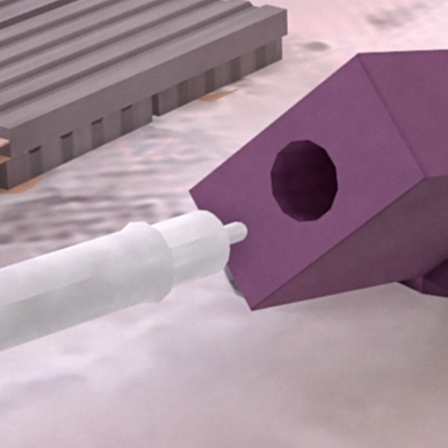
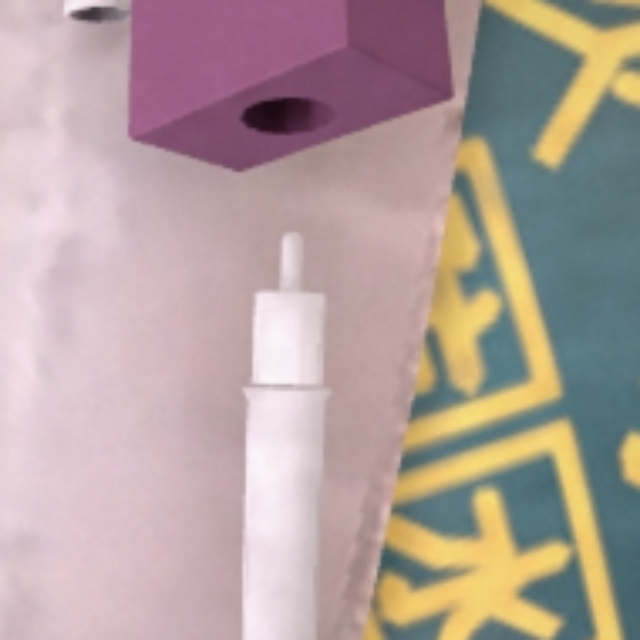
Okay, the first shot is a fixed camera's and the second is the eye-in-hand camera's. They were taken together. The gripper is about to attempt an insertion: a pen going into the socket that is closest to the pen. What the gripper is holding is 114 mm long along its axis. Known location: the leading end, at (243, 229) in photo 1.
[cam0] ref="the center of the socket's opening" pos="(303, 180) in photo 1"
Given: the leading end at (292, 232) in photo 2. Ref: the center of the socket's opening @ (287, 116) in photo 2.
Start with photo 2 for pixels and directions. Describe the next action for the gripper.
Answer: Swing the pen's back end 4° right and 8° toward the camera, pivoting on its leading end. Shift the pen 6 mm toward the camera. Then push it straight in.
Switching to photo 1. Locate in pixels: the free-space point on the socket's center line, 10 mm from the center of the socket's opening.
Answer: (265, 185)
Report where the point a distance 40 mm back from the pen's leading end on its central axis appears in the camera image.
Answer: (45, 294)
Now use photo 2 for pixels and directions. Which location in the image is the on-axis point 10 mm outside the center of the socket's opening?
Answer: (290, 187)
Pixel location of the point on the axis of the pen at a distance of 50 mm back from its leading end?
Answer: (280, 598)
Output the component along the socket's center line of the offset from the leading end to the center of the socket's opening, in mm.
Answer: 14 mm
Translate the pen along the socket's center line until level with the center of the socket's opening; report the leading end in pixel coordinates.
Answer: (288, 133)
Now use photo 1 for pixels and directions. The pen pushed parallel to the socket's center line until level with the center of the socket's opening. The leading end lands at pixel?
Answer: (299, 221)
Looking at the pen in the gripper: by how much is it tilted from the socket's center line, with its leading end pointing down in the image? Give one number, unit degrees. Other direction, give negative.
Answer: -7
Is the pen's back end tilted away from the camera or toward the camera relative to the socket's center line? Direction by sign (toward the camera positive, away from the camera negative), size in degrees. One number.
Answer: -6
